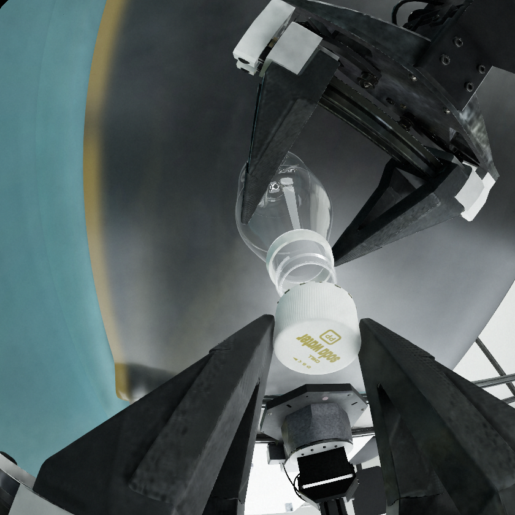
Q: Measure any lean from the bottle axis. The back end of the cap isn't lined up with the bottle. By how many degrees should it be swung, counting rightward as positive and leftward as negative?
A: +11°
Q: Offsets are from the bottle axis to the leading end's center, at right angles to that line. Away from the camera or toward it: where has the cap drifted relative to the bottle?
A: Away from it
